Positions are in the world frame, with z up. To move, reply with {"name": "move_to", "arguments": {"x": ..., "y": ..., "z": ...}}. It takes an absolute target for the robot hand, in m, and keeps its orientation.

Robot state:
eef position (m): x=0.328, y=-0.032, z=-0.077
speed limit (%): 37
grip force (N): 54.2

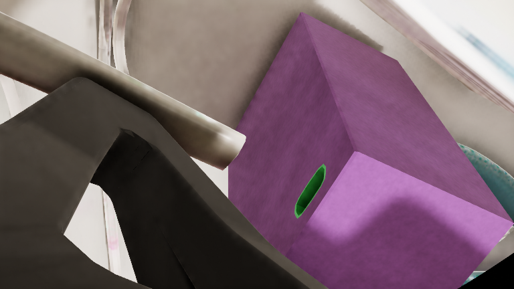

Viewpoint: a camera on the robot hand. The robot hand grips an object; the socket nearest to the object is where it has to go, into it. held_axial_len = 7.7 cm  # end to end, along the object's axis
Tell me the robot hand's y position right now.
-0.032

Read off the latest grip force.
54.2 N
